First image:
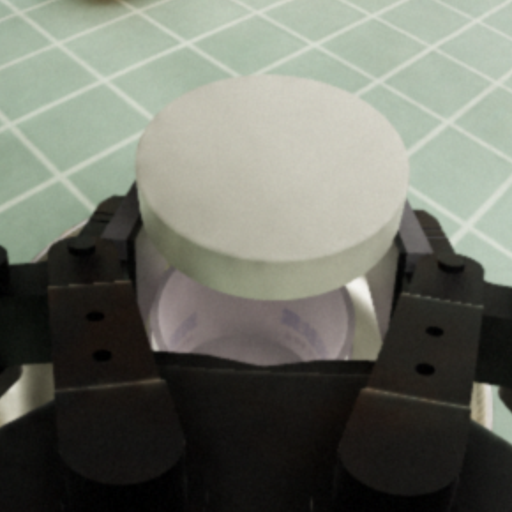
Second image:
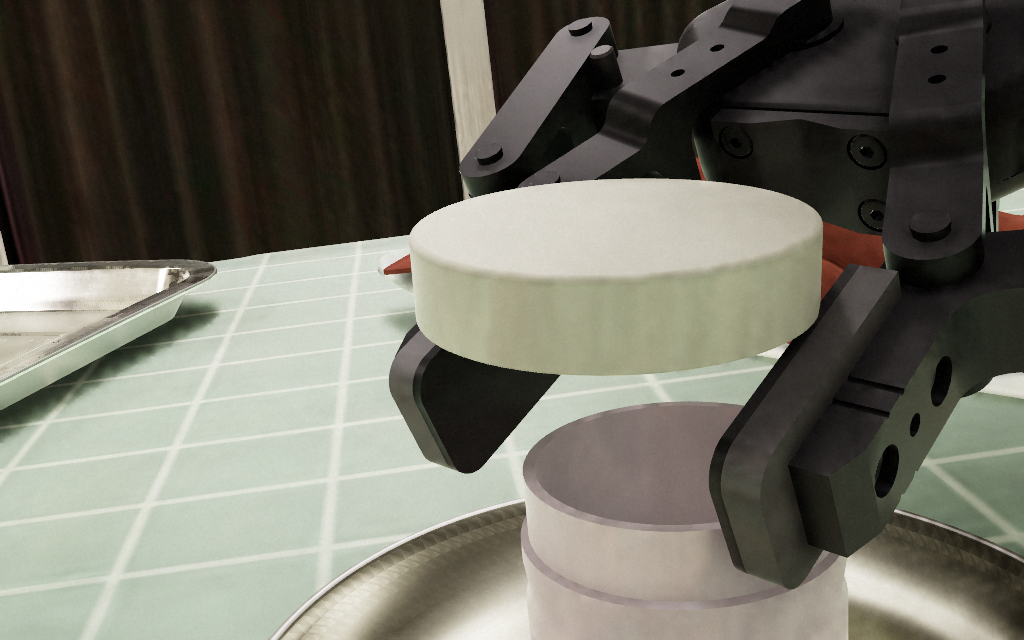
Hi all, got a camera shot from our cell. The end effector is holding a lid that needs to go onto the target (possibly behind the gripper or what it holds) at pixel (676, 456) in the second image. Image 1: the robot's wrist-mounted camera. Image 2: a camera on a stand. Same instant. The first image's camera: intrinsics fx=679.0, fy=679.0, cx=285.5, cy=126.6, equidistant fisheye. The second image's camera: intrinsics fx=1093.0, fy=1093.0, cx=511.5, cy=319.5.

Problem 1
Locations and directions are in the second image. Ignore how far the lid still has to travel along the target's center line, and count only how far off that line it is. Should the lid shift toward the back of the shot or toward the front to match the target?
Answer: Toward the back

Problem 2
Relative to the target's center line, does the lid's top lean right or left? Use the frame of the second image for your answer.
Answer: Right

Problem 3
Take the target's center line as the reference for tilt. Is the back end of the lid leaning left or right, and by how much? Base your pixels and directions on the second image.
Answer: Right, 3°

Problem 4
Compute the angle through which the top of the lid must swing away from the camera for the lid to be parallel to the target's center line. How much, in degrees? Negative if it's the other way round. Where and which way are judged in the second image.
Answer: 2

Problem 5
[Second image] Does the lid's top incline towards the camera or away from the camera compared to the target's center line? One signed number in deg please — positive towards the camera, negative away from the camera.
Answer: 2

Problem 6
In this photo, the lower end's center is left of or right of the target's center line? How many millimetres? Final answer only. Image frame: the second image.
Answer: Left, 7.1 mm

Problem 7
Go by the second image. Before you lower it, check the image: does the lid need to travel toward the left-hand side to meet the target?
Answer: No
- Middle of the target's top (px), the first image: (253, 311)
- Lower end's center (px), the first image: (271, 195)
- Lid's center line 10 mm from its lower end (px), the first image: (273, 158)
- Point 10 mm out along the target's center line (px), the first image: (257, 283)
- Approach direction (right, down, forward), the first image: [-0.11, 0.77, 0.63]
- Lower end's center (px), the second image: (614, 303)
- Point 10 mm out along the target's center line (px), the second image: (672, 391)
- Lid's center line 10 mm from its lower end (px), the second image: (612, 229)
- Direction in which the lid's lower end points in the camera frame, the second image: [0.06, 0.95, 0.32]
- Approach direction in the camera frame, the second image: [0.10, 0.95, 0.28]
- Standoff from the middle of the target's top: 26.0 mm
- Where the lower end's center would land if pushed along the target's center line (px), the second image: (628, 481)
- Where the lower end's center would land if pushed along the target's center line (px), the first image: (260, 275)

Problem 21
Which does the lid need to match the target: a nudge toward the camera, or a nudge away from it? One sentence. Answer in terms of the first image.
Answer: It needs a nudge toward the camera.

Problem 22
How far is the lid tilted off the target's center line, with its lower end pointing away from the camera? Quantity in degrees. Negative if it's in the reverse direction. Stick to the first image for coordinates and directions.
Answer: 0
